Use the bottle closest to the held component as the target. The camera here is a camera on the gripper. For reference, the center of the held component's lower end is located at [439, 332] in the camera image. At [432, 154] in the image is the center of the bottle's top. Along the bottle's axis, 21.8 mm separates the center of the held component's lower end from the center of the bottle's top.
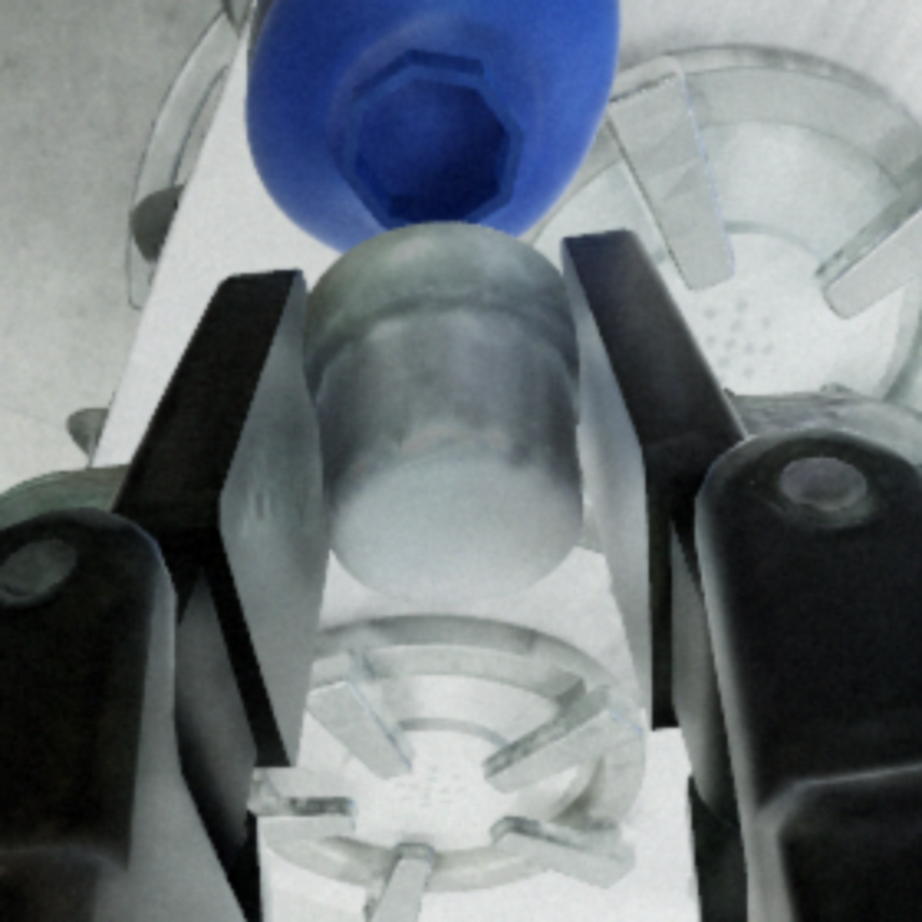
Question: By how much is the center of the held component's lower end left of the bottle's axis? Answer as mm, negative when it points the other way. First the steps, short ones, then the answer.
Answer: Leading end at [439, 332], bottle at [432, 154]
Gap along the axis ≈ 21.8 mm
Pushed straight on, it lands at [435, 232]
Its miss has a component of 1.1 px right
Scale that way ≈ 9.5 px/mm
Offset = 1.1 / 9.5 = 0.1 mm
So: -0.1
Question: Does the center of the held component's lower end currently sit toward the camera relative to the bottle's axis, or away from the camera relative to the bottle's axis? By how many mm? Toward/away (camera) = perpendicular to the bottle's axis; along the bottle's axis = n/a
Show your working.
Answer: Leading end at [439, 332], bottle at [432, 154]
Gap along the axis ≈ 21.8 mm
Pushed straight on, it lands at [435, 232]
Its miss has a component of 77.9 px away from the camera
Scale that way ≈ 8.81 px/mm
Offset = 77.9 / 8.81 = 8.8 mm
So: away, 8.8 mm
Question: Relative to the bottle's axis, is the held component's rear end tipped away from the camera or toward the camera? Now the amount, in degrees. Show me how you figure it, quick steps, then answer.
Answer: If it were straight, the held component would be seen about 29° from end-on
It's seen about 40° from end-on
Its rear end leans 40 - 29 = 11° away from the camera, so its leading end points toward the camera
So: away, 11°
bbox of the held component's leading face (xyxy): [299, 217, 576, 430]
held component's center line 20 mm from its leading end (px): [453, 501]
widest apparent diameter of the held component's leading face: 277 px
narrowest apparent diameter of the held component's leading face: 212 px
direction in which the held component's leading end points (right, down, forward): [-0.04, -0.56, 0.82]
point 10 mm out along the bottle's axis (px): [433, 190]
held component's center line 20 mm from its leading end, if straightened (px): [444, 465]
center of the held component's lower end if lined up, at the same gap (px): [434, 241]
